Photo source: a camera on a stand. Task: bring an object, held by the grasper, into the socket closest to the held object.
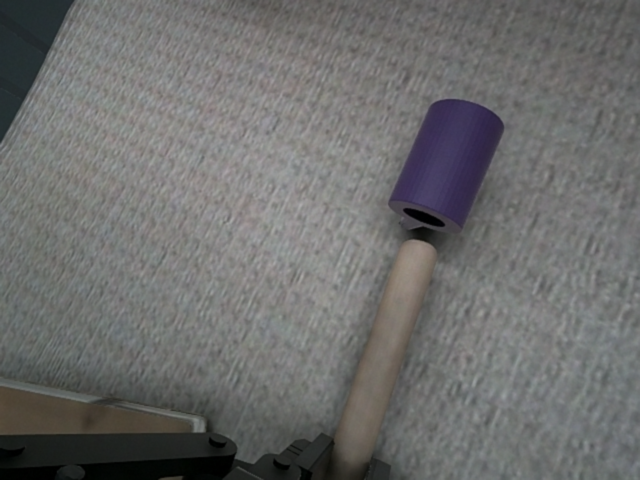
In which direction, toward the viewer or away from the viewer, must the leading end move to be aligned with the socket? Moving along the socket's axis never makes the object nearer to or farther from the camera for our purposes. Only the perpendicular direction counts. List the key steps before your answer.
Leading end at (421, 243), socket at (423, 217)
Gap along the axis ≈ 7.7 mm
Pushed straight in, it lands at (429, 225)
Its miss has a component of 5.0 px away from the viewer
Scale that way ≈ 0.59 px/mm
Offset = 5.0 / 0.59 = 8.5 mm
Answer: toward

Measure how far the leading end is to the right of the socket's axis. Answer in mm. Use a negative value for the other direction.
3.0

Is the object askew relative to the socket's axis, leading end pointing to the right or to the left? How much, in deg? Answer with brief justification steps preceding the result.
Leading end at (421, 243)
50 mm back along its center line: (382, 367)
If it were straight, that would be at (371, 362)
The difference has a component of 11.9 px to the right
At about 2.73 px/mm, that's 11.9 / 2.73 = 4.4 mm
Its tail end leans asin(4.4 / 50) = 5° that way, so its leading end points to the left
Answer: 5° left
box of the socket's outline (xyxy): [402, 208, 445, 226]
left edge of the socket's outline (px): (402, 209)
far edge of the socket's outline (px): (422, 222)
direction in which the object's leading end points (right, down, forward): [0.33, -0.94, 0.12]
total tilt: 5°
